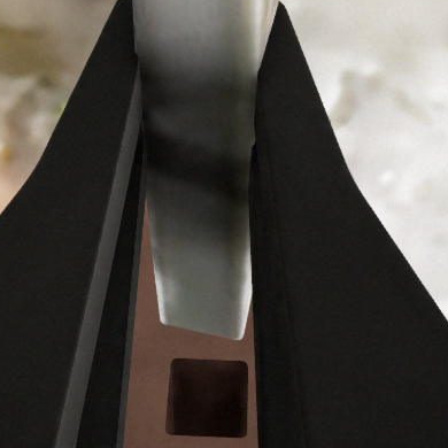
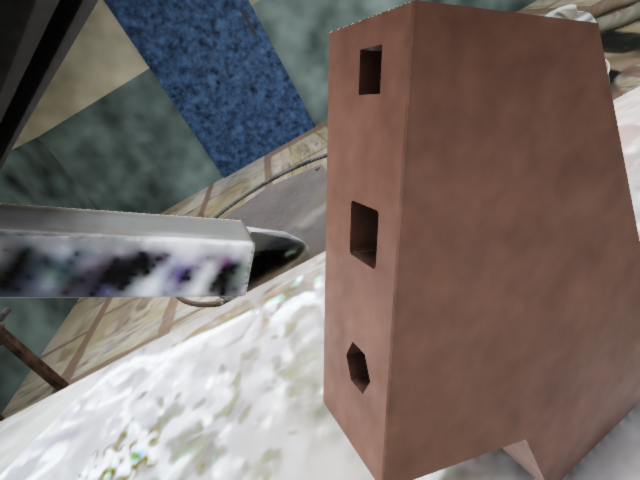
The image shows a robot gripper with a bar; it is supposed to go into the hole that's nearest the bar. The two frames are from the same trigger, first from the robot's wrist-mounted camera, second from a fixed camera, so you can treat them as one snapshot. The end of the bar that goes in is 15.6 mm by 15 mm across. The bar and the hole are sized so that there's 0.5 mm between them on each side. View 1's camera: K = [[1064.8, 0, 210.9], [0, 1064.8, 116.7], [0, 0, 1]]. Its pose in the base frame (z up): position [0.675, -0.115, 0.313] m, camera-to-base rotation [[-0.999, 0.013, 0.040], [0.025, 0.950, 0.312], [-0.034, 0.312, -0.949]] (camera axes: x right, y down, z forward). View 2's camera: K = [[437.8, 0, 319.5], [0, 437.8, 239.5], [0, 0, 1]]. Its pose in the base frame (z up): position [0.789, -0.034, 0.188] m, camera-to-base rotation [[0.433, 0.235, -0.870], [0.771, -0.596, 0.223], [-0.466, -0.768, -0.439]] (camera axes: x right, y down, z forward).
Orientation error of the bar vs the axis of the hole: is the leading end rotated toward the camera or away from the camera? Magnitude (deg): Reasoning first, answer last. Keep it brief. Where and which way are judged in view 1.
Leading end at (210, 294)
50 mm back along its center line: (209, 153)
If it were straight, that would be at (214, 110)
The difference has a component of 40.9 px toward the camera
At about 5.5 px/mm, that's 40.9 / 5.5 = 7.4 mm
Its back end leans asin(7.4 / 50) = 9° that way, so its leading end points away from the camera
Answer: Away, 9°
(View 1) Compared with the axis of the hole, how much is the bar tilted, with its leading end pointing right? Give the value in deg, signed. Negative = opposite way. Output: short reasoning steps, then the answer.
Leading end at (210, 294)
50 mm back along its center line: (209, 153)
If it were straight, that would be at (214, 110)
The difference has a component of 3.6 px left
At about 7.16 px/mm, that's 3.6 / 7.16 = 0.5 mm
Its back end leans asin(0.5 / 50) = 1° that way, so its leading end points right
Answer: 1
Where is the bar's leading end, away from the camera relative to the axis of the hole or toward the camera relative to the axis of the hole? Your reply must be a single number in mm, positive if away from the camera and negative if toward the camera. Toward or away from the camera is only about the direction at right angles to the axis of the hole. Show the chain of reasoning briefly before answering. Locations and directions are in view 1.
View 1: leading end at (210, 294), hole at (207, 397)
View 2: leading end at (245, 257), hole at (363, 233)
Let g be the gap along the axis, d the offset away from view 1's camera, and s the offset to the right in view 1
s ≈ 0.0 mm
In view 1 it looks 17.6 mm out along the axis: 0.44 g + 0.9 d = 17.6
In view 2 it looks 30.7 mm out along the axis: 0.89 g + 0.13 d + 0.45 s = 30.7
Solving: g = 34.1 mm, d = 2.9 mm
Answer: 2.9
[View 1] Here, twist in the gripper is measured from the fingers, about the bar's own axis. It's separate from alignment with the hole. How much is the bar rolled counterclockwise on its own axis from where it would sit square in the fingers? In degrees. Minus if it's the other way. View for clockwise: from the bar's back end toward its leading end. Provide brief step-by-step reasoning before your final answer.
Across its leading end, its midline runs from (169, 286) to (251, 303)
Square in the fingers, that would run from (168, 293) to (251, 295)
So it's rolled about 12° clockwise
Answer: -12
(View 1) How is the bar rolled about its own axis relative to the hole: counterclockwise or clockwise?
Clockwise
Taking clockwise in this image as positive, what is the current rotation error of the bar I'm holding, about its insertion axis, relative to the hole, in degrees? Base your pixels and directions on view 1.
+10°
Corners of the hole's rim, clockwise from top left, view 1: (170, 357), (248, 361), (246, 438), (164, 434)
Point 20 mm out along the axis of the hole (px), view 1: (208, 348)
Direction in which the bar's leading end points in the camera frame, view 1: [0.00, 0.53, 0.85]
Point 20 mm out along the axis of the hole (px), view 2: (297, 240)
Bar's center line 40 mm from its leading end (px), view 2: (66, 252)
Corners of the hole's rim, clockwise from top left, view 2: (351, 200), (378, 211), (375, 270), (349, 253)
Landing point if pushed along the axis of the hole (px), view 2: (362, 244)
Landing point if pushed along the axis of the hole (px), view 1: (208, 383)
